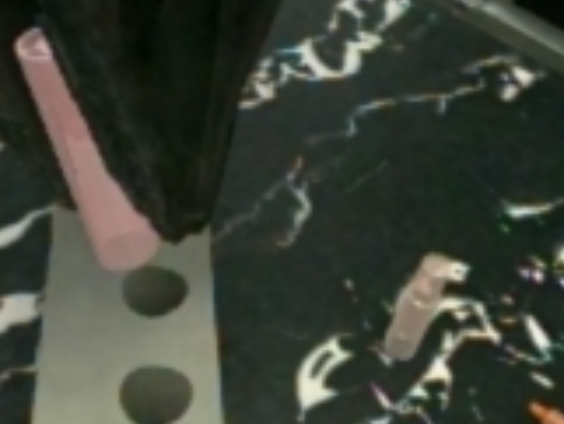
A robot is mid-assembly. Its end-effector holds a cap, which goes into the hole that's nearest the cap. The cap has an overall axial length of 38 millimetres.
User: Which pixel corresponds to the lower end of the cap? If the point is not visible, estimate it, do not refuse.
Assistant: [127, 249]

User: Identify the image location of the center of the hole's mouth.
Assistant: [154, 290]

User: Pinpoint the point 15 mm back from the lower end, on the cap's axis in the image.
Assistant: [104, 180]

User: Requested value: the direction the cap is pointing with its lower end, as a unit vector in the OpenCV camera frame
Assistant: [0.09, 0.66, 0.75]

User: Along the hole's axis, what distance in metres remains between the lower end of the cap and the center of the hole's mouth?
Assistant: 0.0195 m

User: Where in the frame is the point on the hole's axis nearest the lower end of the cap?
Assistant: [151, 224]

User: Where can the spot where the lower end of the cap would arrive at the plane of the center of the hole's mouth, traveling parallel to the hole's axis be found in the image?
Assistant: [133, 314]

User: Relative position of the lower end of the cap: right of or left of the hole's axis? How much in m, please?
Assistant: 0.0046 m left

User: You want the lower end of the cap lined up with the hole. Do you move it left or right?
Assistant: right

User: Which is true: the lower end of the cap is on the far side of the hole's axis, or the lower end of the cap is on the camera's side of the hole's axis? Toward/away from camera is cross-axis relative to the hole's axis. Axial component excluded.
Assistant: camera's side

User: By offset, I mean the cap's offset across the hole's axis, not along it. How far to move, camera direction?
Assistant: 6.1 mm away from the camera.

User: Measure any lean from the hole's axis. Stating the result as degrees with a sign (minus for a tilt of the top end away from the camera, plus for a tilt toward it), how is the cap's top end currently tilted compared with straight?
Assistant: -9°

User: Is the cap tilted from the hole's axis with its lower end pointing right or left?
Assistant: right
